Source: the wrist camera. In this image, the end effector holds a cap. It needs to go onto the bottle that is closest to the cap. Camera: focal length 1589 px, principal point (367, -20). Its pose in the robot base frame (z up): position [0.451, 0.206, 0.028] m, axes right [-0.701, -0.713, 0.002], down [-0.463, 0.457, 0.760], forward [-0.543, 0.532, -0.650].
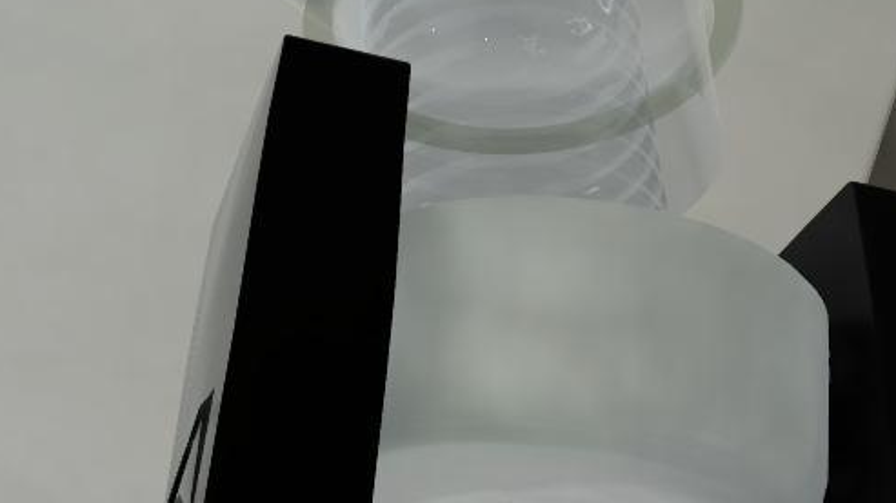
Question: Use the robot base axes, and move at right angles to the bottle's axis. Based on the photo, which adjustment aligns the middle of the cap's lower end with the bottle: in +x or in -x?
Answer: +x
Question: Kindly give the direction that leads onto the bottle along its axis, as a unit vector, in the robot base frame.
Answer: [0.00, 0.00, -1.00]
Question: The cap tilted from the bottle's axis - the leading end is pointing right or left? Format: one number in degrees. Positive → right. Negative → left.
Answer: +8.3
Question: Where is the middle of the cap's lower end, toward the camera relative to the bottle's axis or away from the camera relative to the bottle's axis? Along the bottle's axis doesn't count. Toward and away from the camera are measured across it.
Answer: away
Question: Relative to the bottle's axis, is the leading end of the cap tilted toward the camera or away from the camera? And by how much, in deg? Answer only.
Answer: toward, 6.8°
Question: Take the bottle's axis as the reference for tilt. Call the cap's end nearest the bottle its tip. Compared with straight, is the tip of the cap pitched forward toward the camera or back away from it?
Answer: The tip is pitched forward toward the camera.
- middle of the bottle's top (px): (532, 164)
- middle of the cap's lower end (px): (567, 302)
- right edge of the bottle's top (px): (726, 149)
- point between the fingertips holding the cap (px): (572, 201)
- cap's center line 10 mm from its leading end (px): (556, 478)
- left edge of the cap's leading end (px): (323, 285)
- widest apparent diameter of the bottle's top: 381 px
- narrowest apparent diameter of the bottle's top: 212 px
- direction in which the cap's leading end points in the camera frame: [0.13, -0.83, 0.54]
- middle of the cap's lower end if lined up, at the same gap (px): (542, 284)
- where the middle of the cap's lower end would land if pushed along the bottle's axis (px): (556, 183)
